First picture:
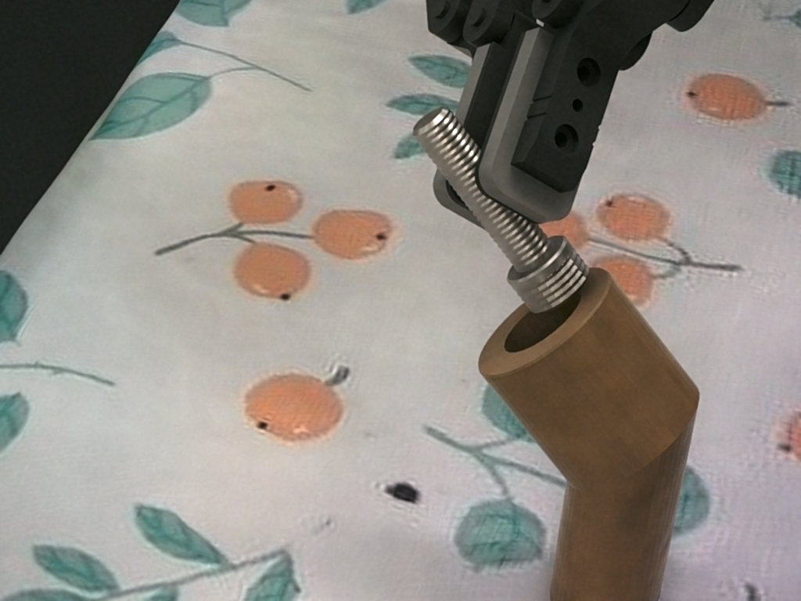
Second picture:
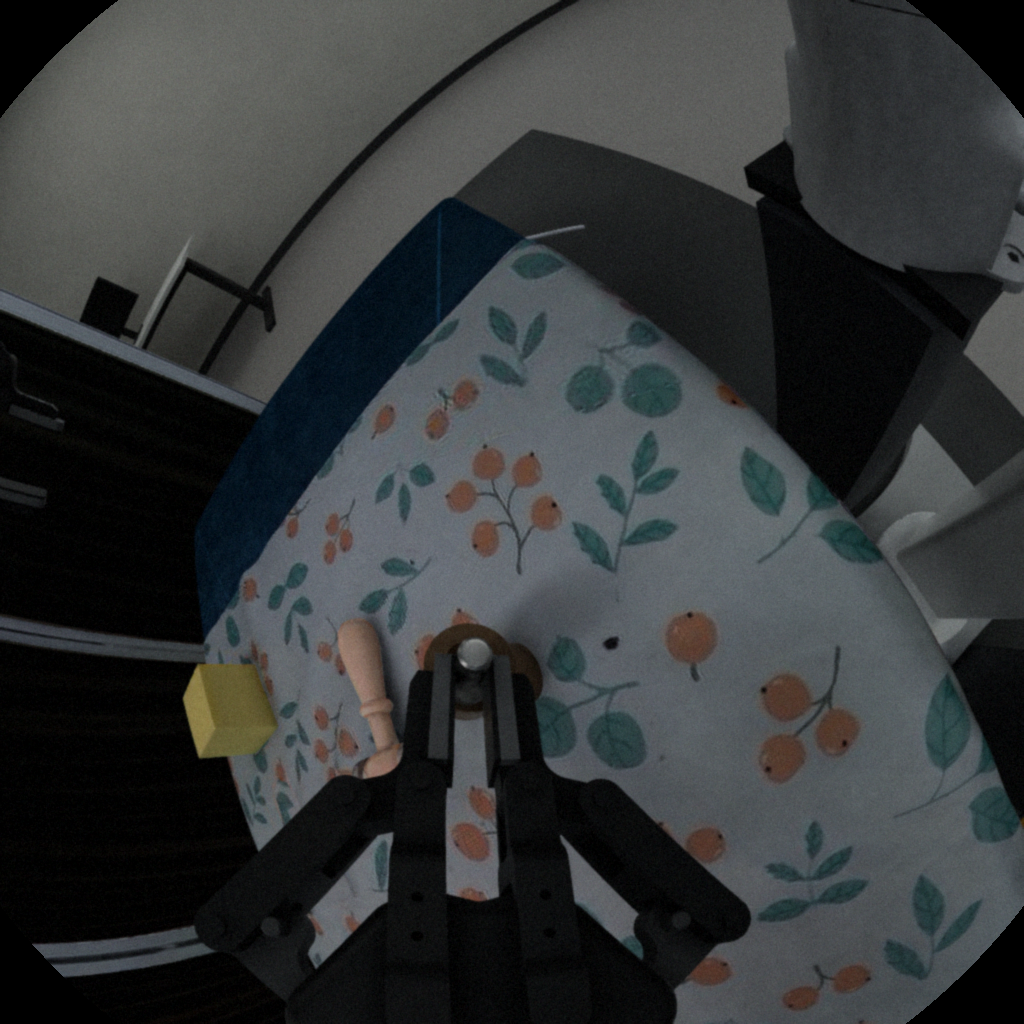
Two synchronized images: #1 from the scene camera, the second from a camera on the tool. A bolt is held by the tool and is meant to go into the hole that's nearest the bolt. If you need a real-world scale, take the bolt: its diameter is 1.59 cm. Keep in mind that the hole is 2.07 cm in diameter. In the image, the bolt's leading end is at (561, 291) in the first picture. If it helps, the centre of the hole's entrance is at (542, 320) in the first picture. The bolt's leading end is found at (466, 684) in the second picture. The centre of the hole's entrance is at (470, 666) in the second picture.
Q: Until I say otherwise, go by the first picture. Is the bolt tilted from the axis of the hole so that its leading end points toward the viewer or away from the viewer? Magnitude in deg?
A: away, 1 degree
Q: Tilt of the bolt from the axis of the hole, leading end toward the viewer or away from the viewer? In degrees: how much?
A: away, 1 degree
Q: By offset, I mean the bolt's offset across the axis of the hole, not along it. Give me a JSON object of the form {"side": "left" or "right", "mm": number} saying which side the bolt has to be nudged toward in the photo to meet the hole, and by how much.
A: {"side": "left", "mm": 7.1}
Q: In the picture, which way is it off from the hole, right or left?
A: right
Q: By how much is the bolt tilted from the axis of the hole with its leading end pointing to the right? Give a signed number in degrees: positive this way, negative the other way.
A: -1
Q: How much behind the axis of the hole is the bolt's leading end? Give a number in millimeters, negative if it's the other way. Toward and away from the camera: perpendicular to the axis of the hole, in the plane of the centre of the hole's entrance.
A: 2.8
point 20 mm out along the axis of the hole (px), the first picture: (488, 251)
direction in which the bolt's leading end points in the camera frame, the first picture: [0.59, 0.74, 0.30]
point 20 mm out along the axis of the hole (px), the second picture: (474, 653)
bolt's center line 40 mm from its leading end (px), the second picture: (473, 660)
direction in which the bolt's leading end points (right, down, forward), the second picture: [-0.14, 0.53, 0.83]
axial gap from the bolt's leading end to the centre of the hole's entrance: 1.5 mm
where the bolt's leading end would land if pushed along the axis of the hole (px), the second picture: (466, 685)
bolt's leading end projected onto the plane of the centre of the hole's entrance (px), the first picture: (565, 297)
